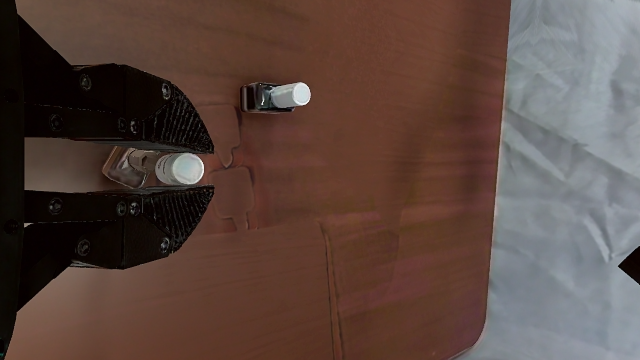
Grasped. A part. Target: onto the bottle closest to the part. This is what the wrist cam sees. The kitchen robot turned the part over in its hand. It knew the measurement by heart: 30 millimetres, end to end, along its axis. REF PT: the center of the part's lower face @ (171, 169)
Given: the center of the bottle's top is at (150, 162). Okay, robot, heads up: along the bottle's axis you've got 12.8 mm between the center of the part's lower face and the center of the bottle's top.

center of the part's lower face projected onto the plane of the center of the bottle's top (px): (164, 167)
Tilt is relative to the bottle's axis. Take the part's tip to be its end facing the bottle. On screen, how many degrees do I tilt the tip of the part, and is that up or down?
5°, up
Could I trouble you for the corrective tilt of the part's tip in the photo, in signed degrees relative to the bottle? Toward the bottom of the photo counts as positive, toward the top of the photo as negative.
-5°
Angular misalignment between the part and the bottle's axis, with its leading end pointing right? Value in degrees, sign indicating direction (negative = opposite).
0
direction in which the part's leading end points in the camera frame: [-0.60, -0.02, 0.80]
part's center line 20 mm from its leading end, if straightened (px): (182, 172)
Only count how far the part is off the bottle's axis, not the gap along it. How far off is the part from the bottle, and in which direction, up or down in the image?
3.4 mm down
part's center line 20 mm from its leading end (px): (182, 169)
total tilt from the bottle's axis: 5°
